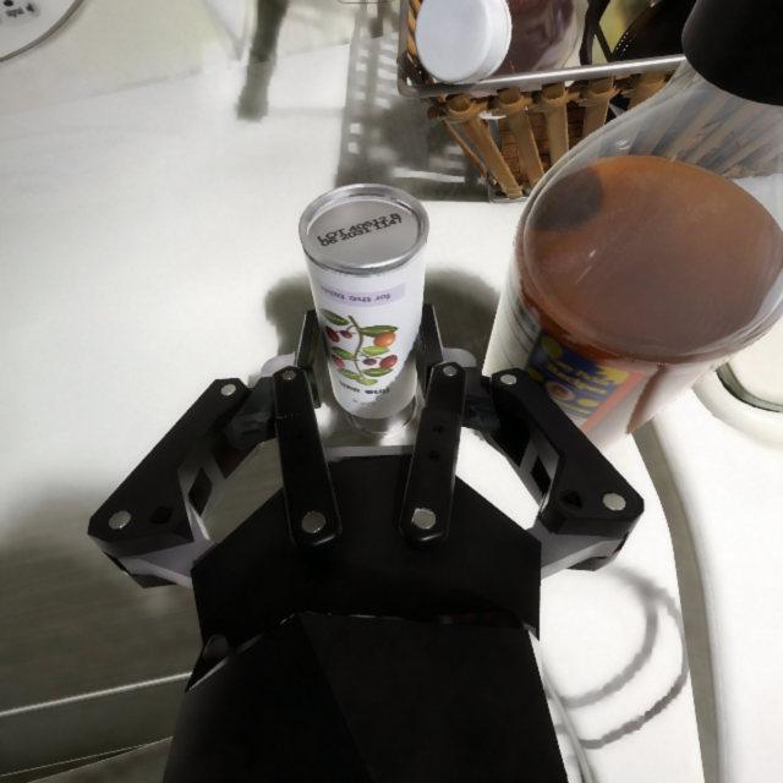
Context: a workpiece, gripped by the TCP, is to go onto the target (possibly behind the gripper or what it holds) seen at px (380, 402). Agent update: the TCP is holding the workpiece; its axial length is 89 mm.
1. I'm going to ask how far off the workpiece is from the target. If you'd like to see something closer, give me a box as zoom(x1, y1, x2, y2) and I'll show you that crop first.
zoom(170, 70, 530, 430)
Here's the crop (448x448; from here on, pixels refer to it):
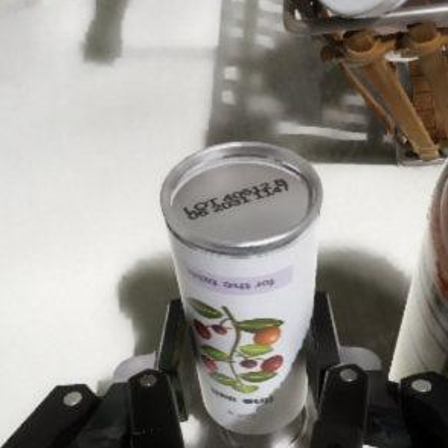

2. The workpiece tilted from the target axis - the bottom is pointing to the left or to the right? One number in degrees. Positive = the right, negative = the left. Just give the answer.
-6

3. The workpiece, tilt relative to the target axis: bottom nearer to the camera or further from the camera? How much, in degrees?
Nearer, 8 degrees

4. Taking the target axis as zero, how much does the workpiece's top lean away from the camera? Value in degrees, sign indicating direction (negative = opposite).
8
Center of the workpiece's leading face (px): (254, 389)
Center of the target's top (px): (262, 414)
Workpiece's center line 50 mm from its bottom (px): (248, 299)
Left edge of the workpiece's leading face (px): (203, 399)
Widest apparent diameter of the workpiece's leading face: 104 px
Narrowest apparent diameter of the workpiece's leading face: 86 px
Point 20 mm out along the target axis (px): (257, 395)
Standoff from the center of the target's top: 27 mm
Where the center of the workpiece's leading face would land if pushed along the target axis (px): (261, 415)
